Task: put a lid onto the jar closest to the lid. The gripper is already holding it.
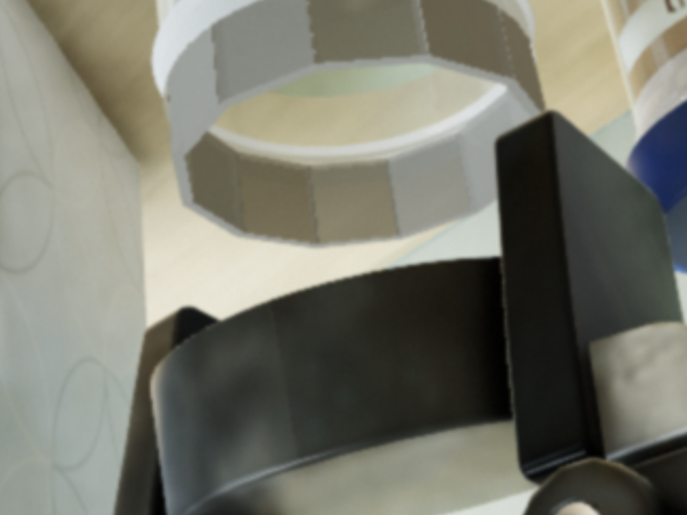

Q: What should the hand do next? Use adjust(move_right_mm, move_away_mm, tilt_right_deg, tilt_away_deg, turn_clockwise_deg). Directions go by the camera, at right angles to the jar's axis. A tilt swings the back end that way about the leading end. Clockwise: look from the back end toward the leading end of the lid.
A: adjust(0.3, -0.1, -3, -3, 0)
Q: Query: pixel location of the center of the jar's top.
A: (364, 164)
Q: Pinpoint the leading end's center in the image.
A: (388, 348)
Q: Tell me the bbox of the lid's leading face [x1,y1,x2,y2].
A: [150, 254, 610, 420]
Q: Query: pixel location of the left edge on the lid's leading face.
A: (155, 397)
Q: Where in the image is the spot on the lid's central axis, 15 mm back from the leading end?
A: (416, 483)
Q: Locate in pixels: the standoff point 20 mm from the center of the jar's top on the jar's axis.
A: (387, 318)
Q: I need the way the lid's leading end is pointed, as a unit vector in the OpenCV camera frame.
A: [-0.22, -0.89, 0.40]
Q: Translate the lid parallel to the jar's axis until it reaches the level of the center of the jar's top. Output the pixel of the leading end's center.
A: (362, 165)
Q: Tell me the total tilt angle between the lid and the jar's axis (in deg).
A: 4.5°
